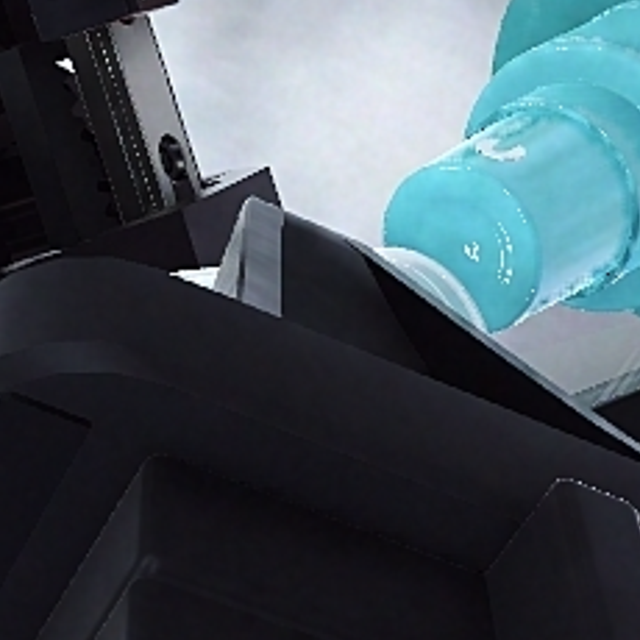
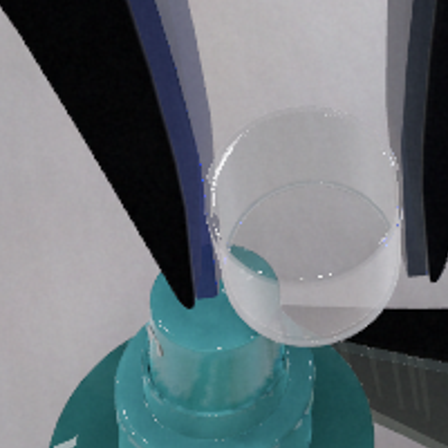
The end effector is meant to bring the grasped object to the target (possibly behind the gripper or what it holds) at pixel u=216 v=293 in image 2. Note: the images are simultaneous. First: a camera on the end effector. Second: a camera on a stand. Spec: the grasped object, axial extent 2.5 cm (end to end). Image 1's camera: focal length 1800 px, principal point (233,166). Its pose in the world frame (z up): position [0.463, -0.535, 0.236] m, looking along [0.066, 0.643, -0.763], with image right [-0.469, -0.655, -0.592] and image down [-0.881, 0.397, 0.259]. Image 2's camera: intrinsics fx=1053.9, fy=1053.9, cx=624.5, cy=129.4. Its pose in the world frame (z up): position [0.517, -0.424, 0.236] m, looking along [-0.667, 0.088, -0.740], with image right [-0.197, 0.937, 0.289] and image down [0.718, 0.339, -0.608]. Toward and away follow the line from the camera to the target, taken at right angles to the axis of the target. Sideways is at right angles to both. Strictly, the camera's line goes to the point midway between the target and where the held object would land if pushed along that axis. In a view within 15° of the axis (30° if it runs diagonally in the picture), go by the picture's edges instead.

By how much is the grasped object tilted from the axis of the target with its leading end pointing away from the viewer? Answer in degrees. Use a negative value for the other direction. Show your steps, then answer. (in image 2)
If it were straight, the grasped object would be seen about 31° from end-on
It's seen about 16° from end-on
Its tail end leans 31 - 16 = 15° toward the viewer, so its leading end points away from the viewer
Answer: 15
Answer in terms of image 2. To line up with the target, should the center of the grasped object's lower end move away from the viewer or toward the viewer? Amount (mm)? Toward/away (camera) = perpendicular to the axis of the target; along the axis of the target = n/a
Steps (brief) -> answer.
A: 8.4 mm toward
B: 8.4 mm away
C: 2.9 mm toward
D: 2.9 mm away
Image 2: leading end at (313,261), target at (216,293)
Image 1: leading end at (394,373), target at (456,251)
Let g be the gap along the axis, d the offset away from image 2's camera, and s the offset to the right in image 2
s ≈ 10.6 mm
In image 2 it looks 3.3 mm out along the axis: 0.49 g + 0.87 d - 0.07 s = 3.3
In image 1 it looks 9.4 mm out along the axis: 0.58 g - 0.24 d + 0.78 s = 9.4
Solving: g = 3.1 mm, d = 2.9 mm
Answer: C
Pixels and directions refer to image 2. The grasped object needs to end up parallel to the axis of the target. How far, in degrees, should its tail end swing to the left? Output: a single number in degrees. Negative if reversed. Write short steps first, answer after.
Leading end at (313,261)
20 mm back along its center line: (307,207)
If it were straight, that would be at (326,164)
The difference has a component of 16.5 px to the left
At about 9.9 px/mm, that's 16.5 / 9.9 = 1.7 mm
Its tail end leans asin(1.7 / 20) = 5° that way, so its leading end points to the right
Answer: -5
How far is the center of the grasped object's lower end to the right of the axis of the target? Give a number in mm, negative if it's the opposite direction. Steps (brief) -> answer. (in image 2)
Leading end at (313,261), target at (216,293)
Gap along the axis ≈ 3.1 mm
Pushed straight on, it lands at (311,274)
Its miss has a component of 93.2 px to the right
Scale that way ≈ 8.76 px/mm
Offset = 93.2 / 8.76 = 10.6 mm
Answer: 10.6
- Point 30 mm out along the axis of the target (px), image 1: (233,383)
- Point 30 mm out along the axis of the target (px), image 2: (217,141)
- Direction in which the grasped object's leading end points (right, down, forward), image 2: [-0.24, 0.39, 0.89]
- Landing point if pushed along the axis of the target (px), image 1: (414,360)
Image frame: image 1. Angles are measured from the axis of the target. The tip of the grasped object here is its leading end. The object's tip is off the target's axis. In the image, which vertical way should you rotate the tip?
Up
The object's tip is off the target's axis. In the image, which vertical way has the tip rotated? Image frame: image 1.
Down
